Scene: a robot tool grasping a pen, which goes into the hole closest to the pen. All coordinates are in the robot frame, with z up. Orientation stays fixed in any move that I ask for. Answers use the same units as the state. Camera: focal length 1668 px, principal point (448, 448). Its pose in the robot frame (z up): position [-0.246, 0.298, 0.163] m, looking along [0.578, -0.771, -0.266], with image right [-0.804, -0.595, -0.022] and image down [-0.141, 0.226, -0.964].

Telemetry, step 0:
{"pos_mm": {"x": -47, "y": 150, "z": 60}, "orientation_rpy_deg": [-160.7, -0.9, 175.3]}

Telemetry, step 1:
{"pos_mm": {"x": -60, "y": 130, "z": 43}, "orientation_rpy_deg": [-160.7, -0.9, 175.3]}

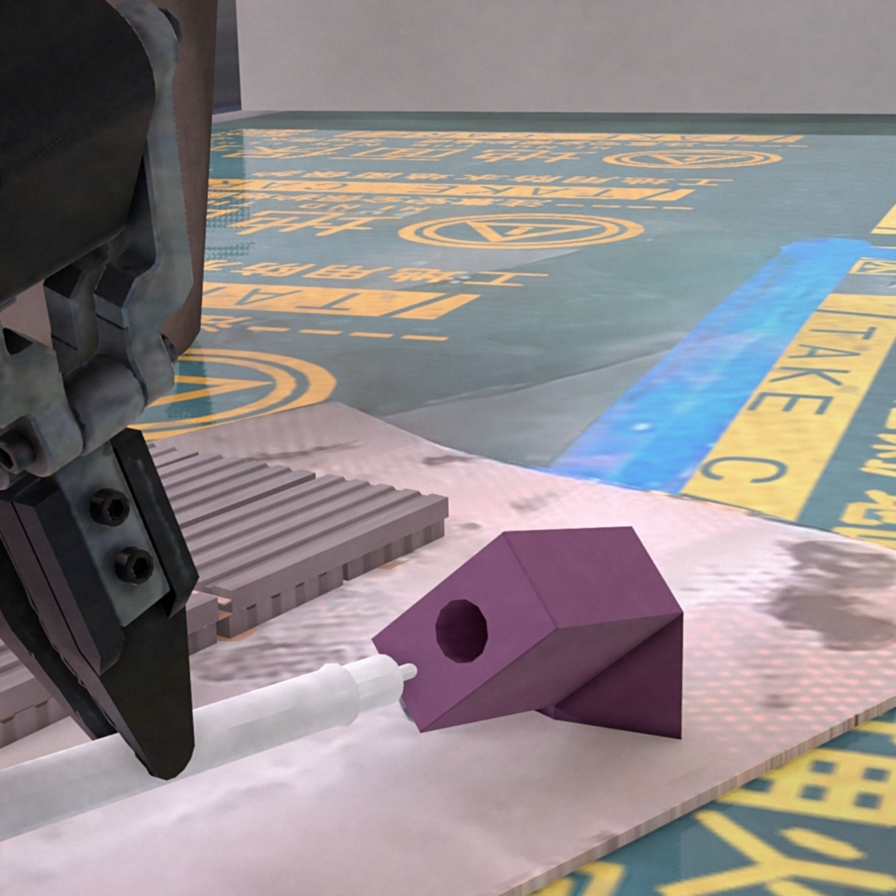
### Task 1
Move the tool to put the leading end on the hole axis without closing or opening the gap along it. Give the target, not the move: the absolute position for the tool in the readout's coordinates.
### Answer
{"x": -60, "y": 128, "z": 49}
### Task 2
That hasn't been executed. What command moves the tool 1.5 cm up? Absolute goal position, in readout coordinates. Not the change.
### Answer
{"x": -60, "y": 130, "z": 58}
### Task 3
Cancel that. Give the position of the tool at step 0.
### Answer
{"x": -47, "y": 150, "z": 60}
